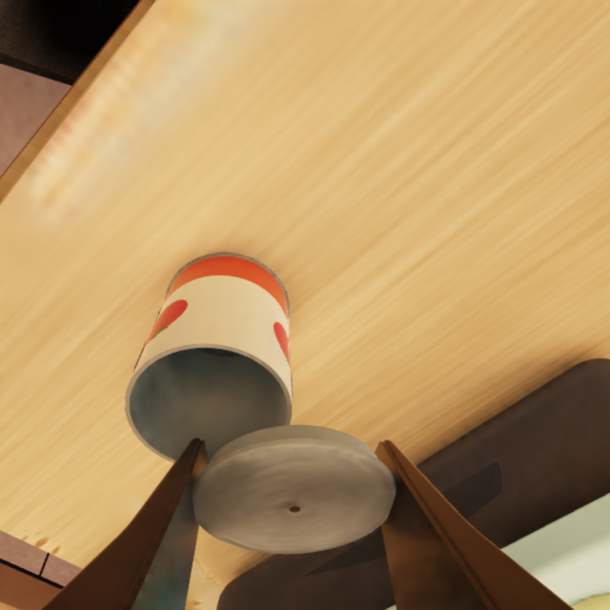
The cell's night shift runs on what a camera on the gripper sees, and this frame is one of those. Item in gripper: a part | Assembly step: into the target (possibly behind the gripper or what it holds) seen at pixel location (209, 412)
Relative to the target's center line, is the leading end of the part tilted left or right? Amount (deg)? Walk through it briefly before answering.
Leading end at (293, 478)
10 mm back along its center line: (294, 520)
If it were straight, that would be at (295, 516)
The difference has a component of 0.4 px right
At about 4.57 px/mm, that's 0.4 / 4.57 = 0.1 mm
Its back end leans asin(0.1 / 10) = 1° that way, so its leading end points left
Answer: Left, 1°

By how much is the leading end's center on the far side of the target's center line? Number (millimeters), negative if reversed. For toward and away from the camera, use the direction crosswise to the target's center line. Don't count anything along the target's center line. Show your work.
Leading end at (293, 478), target at (209, 412)
Gap along the axis ≈ 20.5 mm
Pushed straight in, it lands at (291, 417)
Its miss has a component of 2.4 px to the far side
Scale that way ≈ 2.79 px/mm
Offset = 2.4 / 2.79 = 0.9 mm
Answer: 0.9

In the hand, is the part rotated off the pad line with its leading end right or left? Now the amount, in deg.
0°

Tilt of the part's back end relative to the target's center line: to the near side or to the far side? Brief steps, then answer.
Leading end at (293, 478)
10 mm back along its center line: (294, 520)
If it were straight, that would be at (295, 516)
The difference has a component of 4.7 px to the far side
At about 3.01 px/mm, that's 4.7 / 3.01 = 1.6 mm
Its back end leans asin(1.6 / 10) = 9° that way, so its leading end points to the near side
Answer: Far side
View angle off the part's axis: 59°
